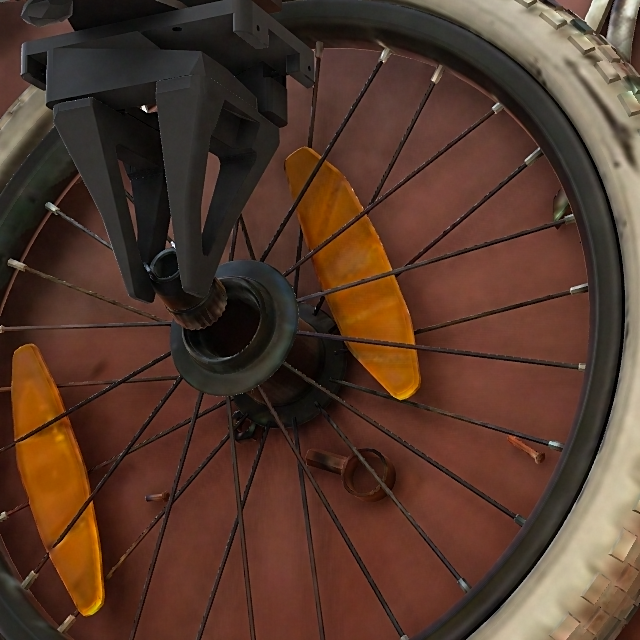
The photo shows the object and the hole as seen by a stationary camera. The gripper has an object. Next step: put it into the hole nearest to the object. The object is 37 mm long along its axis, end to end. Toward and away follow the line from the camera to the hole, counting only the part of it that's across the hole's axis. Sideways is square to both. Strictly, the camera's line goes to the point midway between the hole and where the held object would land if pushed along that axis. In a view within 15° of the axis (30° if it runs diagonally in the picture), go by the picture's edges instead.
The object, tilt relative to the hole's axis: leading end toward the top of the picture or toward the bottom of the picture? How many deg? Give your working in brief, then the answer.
Leading end at [203, 307]
30 mm back along its center line: [168, 266]
If it were straight, that would be at [166, 281]
The difference has a component of 13.9 px toward the top of the picture
At about 2.59 px/mm, that's 13.9 / 2.59 = 5.4 mm
Its rear end leans asin(5.4 / 30) = 10° that way, so its leading end points toward the bottom of the picture
Answer: Down, 10°
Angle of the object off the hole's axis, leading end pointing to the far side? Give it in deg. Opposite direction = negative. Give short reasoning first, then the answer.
Leading end at [203, 307]
30 mm back along its center line: [168, 266]
If it were straight, that would be at [166, 281]
The difference has a component of 7.9 px to the far side
At about 2.06 px/mm, that's 7.9 / 2.06 = 3.8 mm
Its rear end leans asin(3.8 / 30) = 7° that way, so its leading end points to the near side
Answer: -7
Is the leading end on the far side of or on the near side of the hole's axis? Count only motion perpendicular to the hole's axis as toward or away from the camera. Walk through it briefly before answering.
Leading end at [203, 307], hole at [222, 319]
Gap along the axis ≈ 8.0 mm
Pushed straight in, it lands at [212, 314]
Its miss has a component of 10.8 px to the far side
Scale that way ≈ 2.02 px/mm
Offset = 10.8 / 2.02 = 5.3 mm
Answer: Far side
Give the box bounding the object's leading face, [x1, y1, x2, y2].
[177, 284, 228, 331]
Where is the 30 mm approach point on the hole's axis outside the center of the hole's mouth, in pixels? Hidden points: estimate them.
[186, 293]
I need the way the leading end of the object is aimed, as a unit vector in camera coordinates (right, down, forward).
[0.39, 0.53, 0.76]
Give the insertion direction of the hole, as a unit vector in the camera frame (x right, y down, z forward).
[0.41, 0.33, 0.85]
